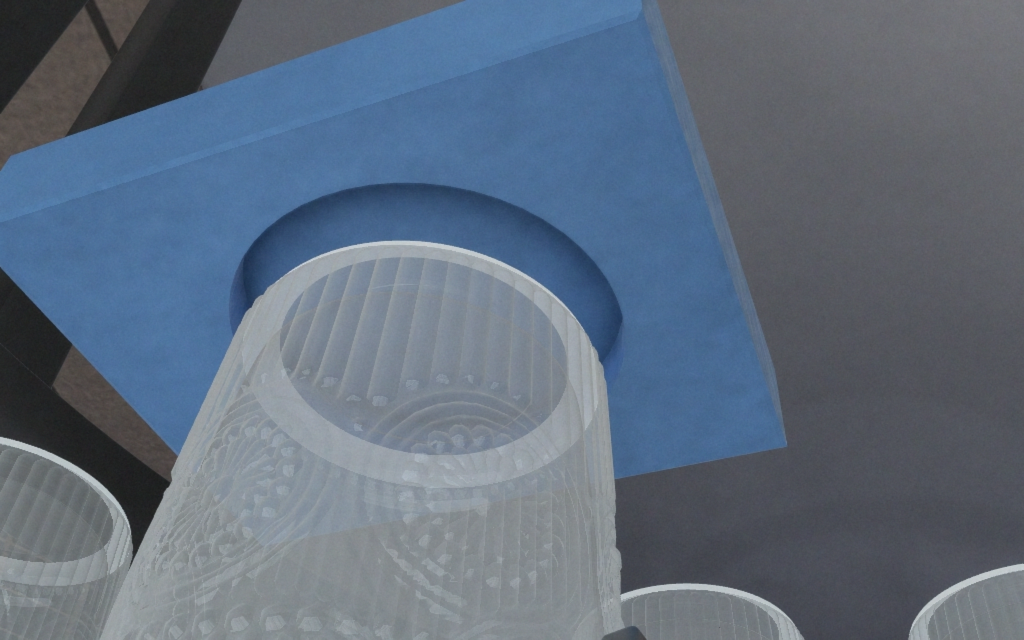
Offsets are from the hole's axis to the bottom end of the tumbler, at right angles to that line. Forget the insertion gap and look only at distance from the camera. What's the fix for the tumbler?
Move it toward the camera.
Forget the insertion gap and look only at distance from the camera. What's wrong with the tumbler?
Too far from the camera.
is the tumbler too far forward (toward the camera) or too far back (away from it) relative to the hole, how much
too far back, 3 mm
